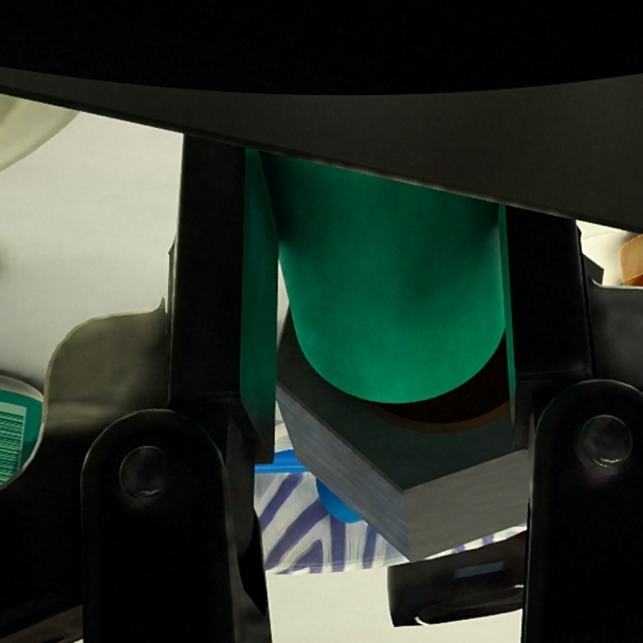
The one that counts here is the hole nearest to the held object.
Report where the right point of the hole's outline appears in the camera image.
[546, 313]
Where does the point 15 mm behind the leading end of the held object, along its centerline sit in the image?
[393, 244]
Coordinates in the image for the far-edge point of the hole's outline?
[434, 225]
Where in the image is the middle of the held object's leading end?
[401, 310]
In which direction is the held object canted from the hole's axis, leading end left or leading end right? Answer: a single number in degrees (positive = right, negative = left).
1
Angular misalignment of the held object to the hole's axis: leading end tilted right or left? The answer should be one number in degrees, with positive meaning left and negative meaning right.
-1
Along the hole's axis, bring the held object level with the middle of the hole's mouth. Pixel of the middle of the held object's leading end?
[404, 345]
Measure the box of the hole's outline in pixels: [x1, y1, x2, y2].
[333, 225, 546, 422]
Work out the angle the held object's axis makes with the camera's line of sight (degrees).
33
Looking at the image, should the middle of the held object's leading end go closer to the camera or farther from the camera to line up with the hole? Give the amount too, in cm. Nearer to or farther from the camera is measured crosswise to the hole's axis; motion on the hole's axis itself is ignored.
0.35 cm farther
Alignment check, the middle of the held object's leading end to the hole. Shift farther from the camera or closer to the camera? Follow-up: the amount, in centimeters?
0.35 cm farther
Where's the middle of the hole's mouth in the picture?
[440, 320]
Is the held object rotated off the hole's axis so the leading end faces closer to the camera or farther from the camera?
Closer
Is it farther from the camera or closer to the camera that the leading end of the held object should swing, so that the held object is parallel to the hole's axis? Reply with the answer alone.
Farther
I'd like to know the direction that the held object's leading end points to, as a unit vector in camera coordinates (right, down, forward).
[0.02, 0.64, 0.76]
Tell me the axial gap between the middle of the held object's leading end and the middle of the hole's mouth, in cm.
1.23
